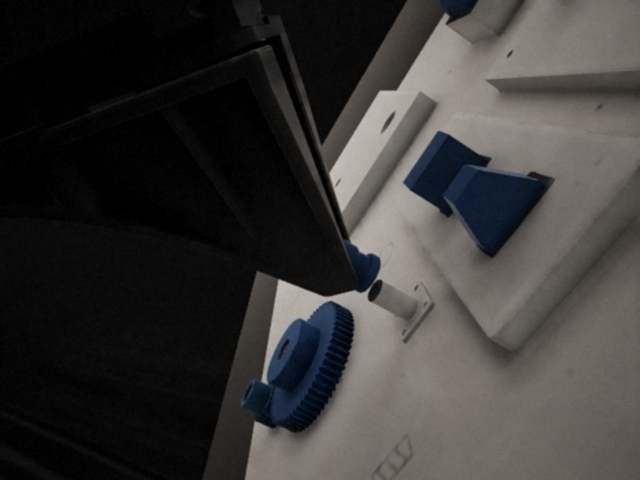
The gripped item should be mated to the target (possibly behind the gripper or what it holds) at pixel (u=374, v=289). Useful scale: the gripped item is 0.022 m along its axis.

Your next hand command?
Move the gripped item 4 mm toward the bottom of the picture and 2 mm nearer to the camera. Then slide it straight on.
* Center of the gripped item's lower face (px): [369, 275]
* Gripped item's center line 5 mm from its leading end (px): [357, 268]
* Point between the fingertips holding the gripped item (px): [340, 281]
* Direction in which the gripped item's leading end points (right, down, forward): [0.86, 0.47, 0.21]
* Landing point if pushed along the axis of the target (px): [377, 279]
